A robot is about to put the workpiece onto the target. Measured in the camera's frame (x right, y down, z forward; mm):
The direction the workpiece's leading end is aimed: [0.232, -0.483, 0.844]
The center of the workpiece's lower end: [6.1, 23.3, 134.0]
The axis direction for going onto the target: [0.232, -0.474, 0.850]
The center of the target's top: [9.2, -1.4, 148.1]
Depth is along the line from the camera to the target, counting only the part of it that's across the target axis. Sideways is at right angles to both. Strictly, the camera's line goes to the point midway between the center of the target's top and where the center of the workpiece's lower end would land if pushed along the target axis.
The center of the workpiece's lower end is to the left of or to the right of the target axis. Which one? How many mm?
6.2 mm right

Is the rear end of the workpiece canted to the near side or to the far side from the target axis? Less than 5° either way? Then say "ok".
ok

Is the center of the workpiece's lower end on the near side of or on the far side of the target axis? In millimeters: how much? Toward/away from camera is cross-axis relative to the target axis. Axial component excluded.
13.6 mm to the far side
